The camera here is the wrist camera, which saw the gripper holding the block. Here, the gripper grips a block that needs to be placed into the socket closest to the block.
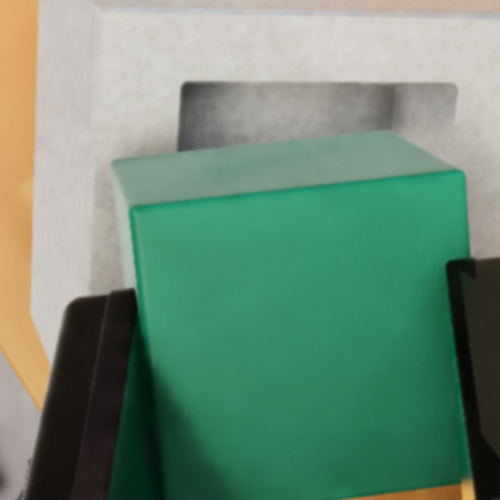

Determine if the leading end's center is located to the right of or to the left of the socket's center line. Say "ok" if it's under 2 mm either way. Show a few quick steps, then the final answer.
Leading end at (264, 279), socket at (310, 217)
Gap along the axis ≈ 5.5 mm
Pushed straight in, it lands at (250, 260)
Its miss has a component of 60.1 px to the left
Scale that way ≈ 8.83 px/mm
Offset = 60.1 / 8.83 = 6.8 mm
=> left

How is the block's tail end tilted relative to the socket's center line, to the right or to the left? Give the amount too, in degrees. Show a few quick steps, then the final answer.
Leading end at (264, 279)
20 mm back along its center line: (294, 323)
If it were straight, that would be at (323, 358)
The difference has a component of 28.1 px to the left
At about 10.16 px/mm, that's 28.1 / 10.16 = 2.8 mm
Its tail end leans asin(2.8 / 20) = 8° that way, so its leading end points to the right
=> left, 8 degrees

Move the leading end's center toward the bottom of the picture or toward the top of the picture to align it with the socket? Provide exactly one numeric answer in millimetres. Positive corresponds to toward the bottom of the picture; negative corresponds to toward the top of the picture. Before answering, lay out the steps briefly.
Leading end at (264, 279), socket at (310, 217)
Gap along the axis ≈ 5.5 mm
Pushed straight in, it lands at (250, 260)
Its miss has a component of 36.2 px toward the bottom of the picture
Scale that way ≈ 8.54 px/mm
Offset = 36.2 / 8.54 = 4.2 mm
=> -4.2

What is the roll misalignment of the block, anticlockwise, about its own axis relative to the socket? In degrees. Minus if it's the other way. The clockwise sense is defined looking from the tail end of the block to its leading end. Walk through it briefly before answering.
Across its leading end, its midline runs from (125, 295) to (401, 263)
Matched to the socket, that would run from (124, 276) to (401, 281)
So it's rolled about 8° anticlockwise
=> 8

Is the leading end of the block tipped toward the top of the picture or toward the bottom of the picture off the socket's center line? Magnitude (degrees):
down, 11 degrees

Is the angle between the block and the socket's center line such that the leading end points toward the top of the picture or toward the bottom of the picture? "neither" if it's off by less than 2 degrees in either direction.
down
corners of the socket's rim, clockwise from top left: (181, 80), (459, 82), (424, 338), (163, 350)
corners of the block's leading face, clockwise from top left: (109, 158), (392, 128), (410, 392), (140, 426)
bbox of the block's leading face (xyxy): [109, 128, 410, 426]
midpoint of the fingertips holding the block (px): (304, 371)
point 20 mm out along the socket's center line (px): (373, 287)
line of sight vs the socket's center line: 27 degrees
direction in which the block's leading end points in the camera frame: [-0.14, -0.24, 0.96]
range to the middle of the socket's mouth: 17.3 cm
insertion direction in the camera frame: [-0.28, -0.40, 0.87]
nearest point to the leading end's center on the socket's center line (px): (326, 235)
